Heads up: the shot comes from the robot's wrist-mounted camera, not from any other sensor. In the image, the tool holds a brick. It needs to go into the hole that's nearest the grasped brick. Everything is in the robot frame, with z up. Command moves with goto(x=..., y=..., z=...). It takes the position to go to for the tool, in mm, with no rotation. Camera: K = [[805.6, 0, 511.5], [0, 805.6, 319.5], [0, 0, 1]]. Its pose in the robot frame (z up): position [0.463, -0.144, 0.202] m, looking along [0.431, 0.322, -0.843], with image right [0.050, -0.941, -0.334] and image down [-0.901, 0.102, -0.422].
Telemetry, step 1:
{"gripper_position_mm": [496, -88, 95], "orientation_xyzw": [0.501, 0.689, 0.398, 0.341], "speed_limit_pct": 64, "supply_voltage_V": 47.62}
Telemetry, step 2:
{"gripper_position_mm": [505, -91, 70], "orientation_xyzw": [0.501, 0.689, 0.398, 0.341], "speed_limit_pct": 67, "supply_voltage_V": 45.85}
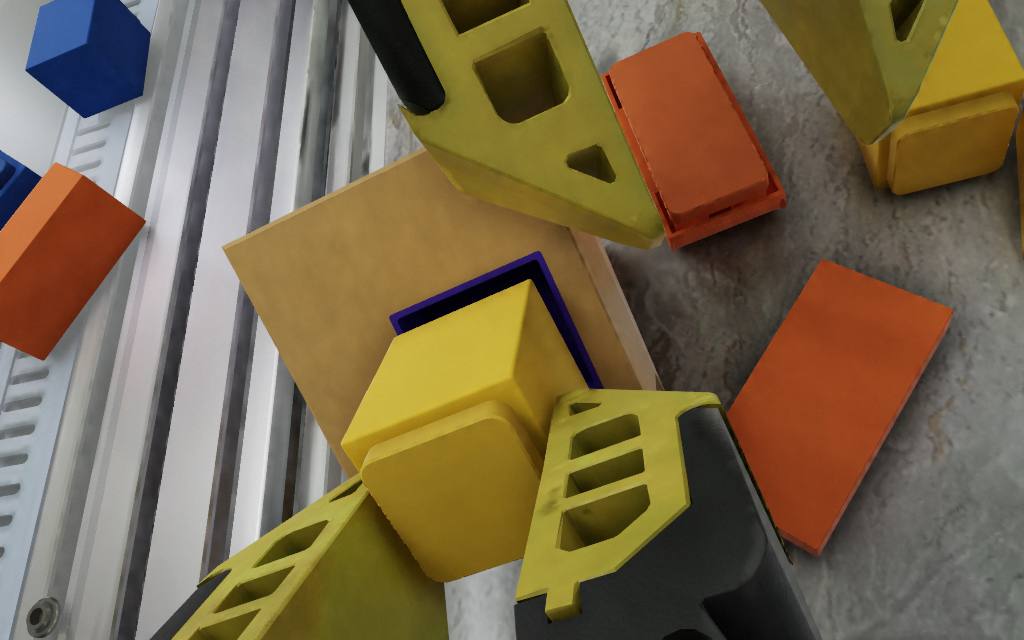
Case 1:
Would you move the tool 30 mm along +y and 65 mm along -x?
goto(x=440, y=-61, z=70)
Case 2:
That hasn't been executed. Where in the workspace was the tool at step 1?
[496, -88, 95]
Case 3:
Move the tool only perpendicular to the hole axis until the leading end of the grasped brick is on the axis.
goto(x=506, y=-91, z=71)
